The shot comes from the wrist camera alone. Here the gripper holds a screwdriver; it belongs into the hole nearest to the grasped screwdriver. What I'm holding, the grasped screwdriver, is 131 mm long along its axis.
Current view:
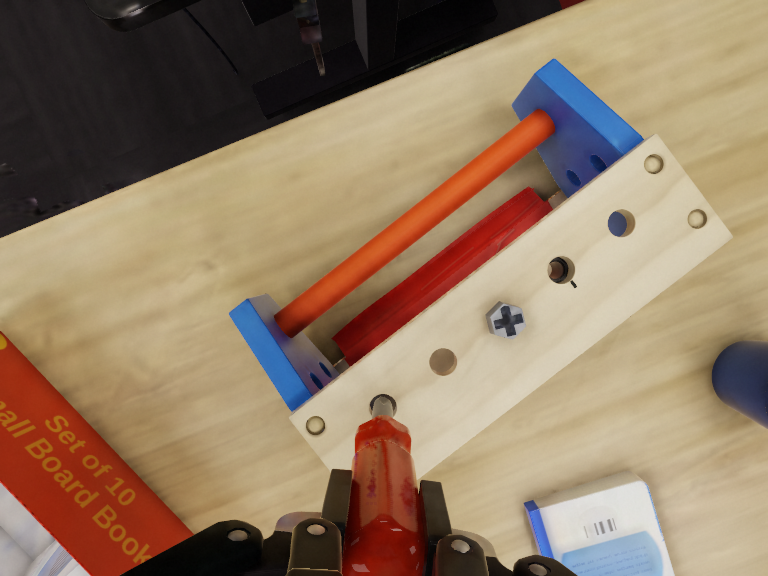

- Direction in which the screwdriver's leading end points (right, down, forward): [-0.01, -0.13, 0.99]
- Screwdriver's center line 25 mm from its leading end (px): (382, 417)
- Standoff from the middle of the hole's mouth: 2.4 mm
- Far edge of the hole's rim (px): (383, 421)
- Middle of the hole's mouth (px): (383, 407)
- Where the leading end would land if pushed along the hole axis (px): (382, 398)
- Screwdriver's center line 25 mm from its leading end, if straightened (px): (382, 413)
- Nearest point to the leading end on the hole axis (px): (383, 408)
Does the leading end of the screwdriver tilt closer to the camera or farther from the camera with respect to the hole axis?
Closer
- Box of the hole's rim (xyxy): [369, 394, 396, 421]
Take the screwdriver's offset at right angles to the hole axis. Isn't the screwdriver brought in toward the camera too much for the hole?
Yes
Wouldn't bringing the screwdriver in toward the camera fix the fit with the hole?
No
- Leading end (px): (382, 399)
